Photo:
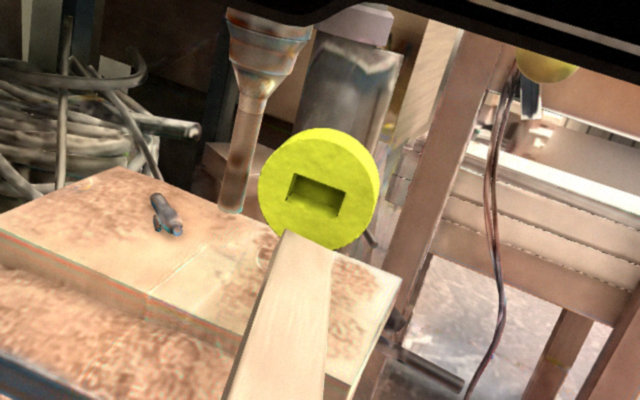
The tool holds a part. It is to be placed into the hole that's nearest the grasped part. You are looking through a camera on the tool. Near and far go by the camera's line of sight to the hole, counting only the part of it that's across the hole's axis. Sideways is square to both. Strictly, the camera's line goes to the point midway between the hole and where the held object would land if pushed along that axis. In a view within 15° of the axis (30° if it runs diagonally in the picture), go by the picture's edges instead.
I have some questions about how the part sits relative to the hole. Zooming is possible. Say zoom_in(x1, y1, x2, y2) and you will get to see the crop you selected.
zoom_in(180, 150, 400, 370)
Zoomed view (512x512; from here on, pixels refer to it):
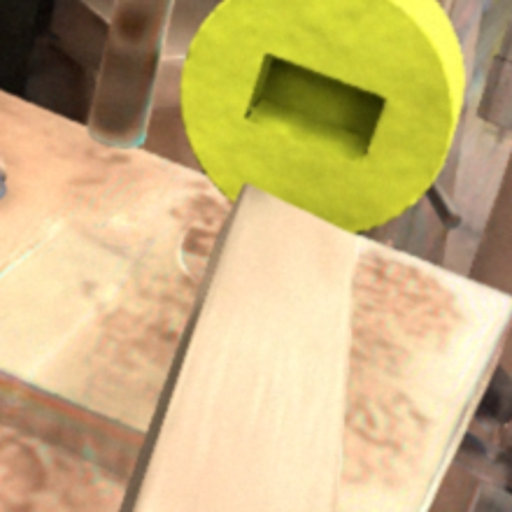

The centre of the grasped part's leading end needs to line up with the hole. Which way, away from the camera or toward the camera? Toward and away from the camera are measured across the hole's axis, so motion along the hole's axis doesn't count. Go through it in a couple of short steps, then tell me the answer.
Leading end at (287, 238), hole at (314, 108)
Gap along the axis ≈ 34.3 mm
Pushed straight in, it lands at (317, 180)
Its miss has a component of 60.9 px away from the camera
Scale that way ≈ 3.84 px/mm
Offset = 60.9 / 3.84 = 15.9 mm
Answer: Toward

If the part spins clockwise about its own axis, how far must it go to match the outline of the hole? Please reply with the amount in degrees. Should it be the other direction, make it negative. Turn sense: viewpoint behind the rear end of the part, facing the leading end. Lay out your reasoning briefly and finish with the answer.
Across its leading end, its midline runs from (230, 210) to (344, 265)
Matched to the hole, that would run from (227, 218) to (347, 258)
So it's rolled about 7° clockwise
Answer: -7

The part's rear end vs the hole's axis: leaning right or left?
Right

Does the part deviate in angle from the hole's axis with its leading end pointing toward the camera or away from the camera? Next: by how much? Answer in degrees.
Away, 7 degrees
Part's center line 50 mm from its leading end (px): (266, 336)
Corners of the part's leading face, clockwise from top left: (244, 181), (359, 236), (329, 293), (215, 239)
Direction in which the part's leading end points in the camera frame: [0.05, -0.27, 0.96]
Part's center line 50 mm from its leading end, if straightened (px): (229, 347)
